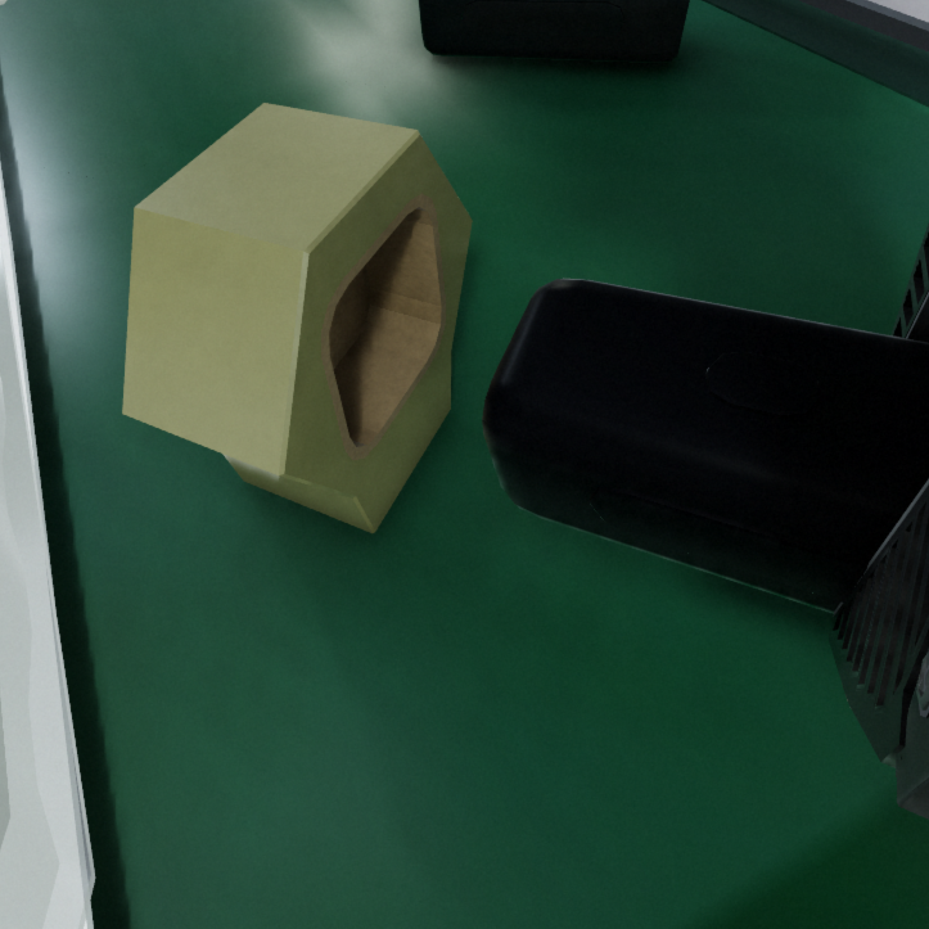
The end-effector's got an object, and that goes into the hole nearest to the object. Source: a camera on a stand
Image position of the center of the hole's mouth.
(392, 327)

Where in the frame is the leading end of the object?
(518, 388)

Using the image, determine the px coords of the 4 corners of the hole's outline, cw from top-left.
(428, 189), (444, 335), (356, 465), (320, 317)

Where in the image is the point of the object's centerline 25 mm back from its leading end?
(673, 428)

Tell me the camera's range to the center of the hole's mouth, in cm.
14.5 cm

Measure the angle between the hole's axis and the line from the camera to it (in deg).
65

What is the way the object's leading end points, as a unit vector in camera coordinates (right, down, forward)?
[-0.88, -0.19, 0.44]

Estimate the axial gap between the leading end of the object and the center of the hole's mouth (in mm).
25.6

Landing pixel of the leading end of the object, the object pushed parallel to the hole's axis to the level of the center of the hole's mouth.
(381, 347)

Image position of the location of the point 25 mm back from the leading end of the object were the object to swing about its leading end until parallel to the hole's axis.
(673, 435)

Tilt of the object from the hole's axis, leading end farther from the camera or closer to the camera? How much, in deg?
3 degrees farther

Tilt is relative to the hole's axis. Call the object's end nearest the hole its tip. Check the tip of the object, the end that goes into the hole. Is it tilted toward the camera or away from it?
Away from it

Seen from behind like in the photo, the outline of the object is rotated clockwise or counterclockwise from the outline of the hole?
counterclockwise

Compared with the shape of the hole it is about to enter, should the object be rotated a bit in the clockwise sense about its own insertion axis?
Yes

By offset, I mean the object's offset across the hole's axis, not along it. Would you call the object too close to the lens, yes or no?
Yes

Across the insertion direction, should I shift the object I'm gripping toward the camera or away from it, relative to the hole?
I should shift it away from the camera.

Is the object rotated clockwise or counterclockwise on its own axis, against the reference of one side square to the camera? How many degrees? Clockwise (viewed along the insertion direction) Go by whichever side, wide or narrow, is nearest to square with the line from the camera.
31 degrees clockwise

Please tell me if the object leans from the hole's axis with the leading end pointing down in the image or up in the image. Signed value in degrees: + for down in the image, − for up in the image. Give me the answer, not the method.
2

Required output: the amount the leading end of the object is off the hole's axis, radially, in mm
4.2
